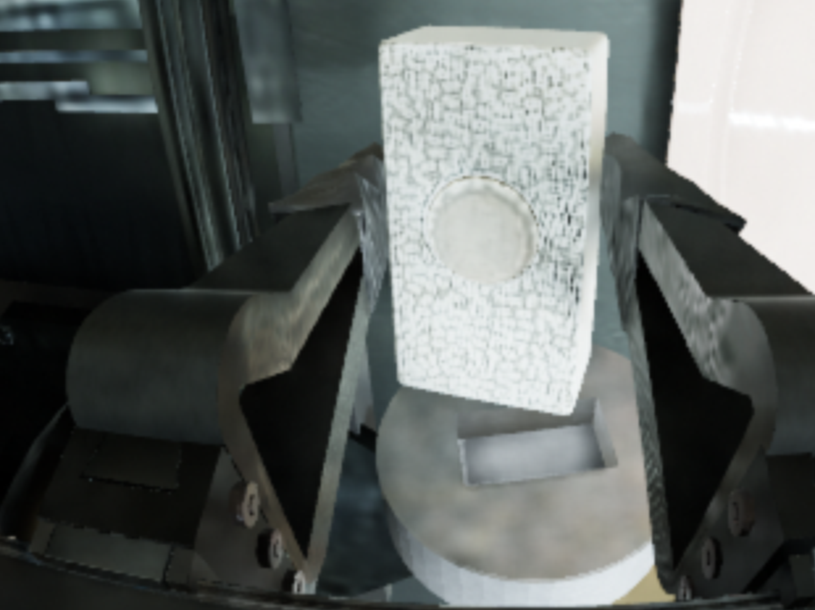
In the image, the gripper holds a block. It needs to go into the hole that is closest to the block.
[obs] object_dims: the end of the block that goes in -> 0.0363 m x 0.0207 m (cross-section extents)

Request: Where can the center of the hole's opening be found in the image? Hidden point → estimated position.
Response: (535, 440)
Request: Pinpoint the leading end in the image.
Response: (495, 373)
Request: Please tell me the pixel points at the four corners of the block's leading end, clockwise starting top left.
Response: (432, 334), (589, 359), (571, 418), (396, 385)
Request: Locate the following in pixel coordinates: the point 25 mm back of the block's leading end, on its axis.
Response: (497, 267)
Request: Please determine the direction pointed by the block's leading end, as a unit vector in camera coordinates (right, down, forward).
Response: [0.02, 0.92, 0.39]
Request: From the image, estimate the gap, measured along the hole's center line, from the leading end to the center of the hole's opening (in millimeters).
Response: 40 mm
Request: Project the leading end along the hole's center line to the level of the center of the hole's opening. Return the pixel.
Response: (493, 479)
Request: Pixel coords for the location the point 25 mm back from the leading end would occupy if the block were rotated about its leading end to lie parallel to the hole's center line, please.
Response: (497, 281)
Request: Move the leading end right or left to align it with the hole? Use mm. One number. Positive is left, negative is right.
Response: -10
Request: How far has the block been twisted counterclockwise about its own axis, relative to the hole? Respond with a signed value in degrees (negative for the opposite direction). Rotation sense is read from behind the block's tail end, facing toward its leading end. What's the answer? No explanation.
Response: -25
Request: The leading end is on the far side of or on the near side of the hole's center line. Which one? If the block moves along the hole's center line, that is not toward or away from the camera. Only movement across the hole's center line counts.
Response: Near side
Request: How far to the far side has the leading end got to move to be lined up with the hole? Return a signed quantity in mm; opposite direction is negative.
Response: +13
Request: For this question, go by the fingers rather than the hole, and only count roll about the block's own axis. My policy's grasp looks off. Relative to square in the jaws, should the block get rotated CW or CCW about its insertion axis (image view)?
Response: CCW
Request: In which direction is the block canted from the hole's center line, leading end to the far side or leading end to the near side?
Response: Near side
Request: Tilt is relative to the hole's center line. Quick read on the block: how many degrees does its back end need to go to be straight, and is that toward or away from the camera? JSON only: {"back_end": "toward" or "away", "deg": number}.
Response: {"back_end": "toward", "deg": 11}
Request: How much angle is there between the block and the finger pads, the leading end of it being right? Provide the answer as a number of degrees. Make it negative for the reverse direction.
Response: 0
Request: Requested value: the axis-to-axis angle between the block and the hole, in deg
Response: 11 degrees
